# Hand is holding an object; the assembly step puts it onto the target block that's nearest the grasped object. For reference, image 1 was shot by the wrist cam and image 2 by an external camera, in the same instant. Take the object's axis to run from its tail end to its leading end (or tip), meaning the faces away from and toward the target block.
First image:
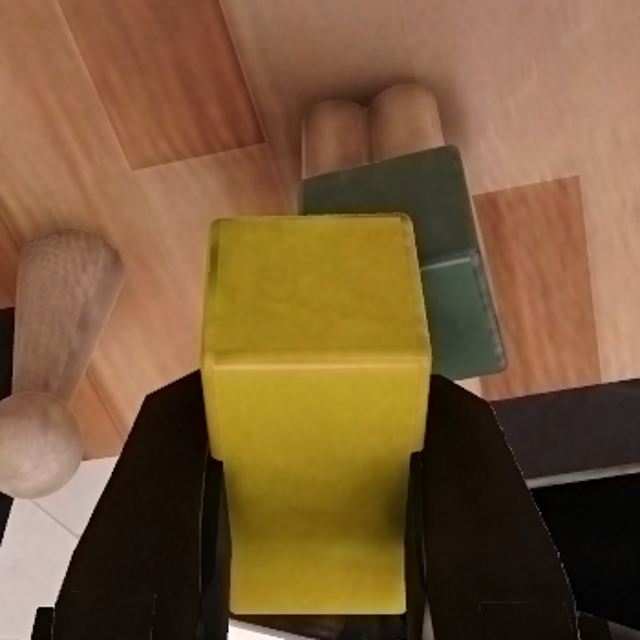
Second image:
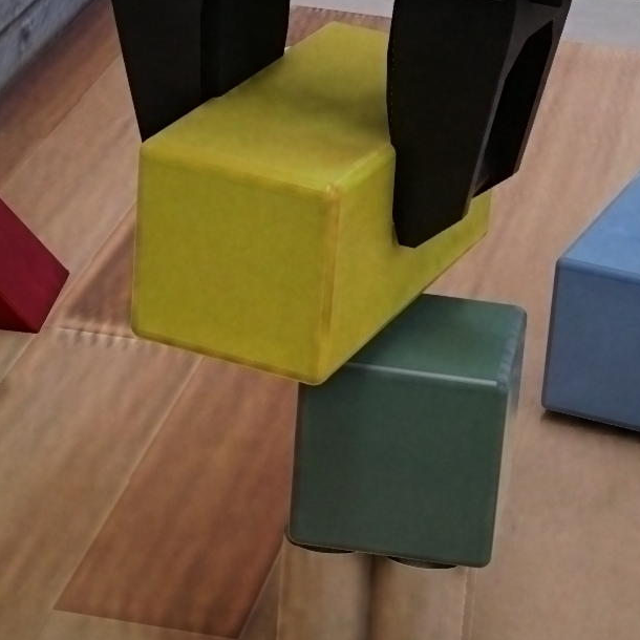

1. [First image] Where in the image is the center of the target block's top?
[406, 334]
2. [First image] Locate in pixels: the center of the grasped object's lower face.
[311, 354]
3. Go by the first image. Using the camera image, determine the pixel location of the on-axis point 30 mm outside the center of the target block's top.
[422, 488]
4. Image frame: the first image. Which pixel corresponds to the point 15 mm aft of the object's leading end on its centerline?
[314, 429]
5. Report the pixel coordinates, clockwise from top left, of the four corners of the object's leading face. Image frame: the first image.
[208, 212], [411, 207], [394, 469], [232, 470]
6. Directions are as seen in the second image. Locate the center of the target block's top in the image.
[417, 329]
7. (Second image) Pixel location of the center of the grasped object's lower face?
[317, 286]
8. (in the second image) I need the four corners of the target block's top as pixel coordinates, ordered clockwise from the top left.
[332, 277], [530, 303], [508, 385], [296, 357]
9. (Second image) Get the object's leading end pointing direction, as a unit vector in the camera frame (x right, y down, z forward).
[-0.08, 0.90, 0.42]
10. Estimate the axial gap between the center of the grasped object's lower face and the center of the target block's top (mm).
3.4
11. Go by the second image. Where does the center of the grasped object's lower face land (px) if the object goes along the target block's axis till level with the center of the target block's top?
[316, 307]
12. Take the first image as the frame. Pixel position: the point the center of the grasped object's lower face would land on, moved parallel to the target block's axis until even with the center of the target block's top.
[311, 339]
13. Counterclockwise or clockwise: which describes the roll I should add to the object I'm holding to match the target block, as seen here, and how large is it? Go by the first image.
Counterclockwise, 15°.
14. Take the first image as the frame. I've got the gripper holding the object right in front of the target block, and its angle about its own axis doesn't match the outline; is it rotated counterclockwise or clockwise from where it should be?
It's rotated 15° clockwise from where it should be.
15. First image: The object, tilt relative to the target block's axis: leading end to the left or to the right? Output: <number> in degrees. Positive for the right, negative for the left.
-1
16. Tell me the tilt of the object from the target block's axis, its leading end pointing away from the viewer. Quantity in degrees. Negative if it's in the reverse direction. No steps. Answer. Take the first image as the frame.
-1
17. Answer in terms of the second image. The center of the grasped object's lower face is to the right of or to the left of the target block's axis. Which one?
Left
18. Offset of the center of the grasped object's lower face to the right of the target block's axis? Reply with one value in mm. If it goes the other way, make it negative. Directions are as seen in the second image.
-14.5
